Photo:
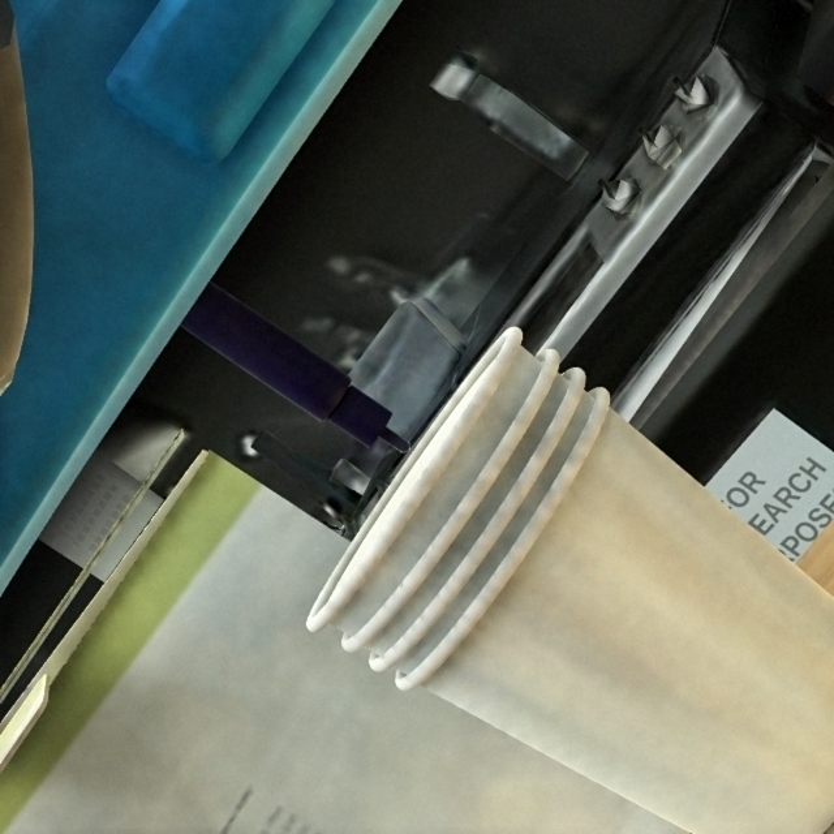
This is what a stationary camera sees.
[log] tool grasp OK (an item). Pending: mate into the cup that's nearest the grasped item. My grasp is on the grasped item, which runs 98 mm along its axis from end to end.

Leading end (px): (409, 449)
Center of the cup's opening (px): (410, 475)
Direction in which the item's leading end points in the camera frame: [0.82, 0.56, 0.11]
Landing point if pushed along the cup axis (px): (421, 458)

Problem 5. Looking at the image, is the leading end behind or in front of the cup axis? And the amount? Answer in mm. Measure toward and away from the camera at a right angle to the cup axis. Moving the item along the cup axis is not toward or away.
Hard to tell from this view: probably between 7 mm in front and 11 mm behind. A closer look or another angle would help.

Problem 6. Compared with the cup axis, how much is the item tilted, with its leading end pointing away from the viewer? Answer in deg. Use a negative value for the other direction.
3

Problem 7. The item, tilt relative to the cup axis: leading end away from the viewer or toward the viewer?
Away
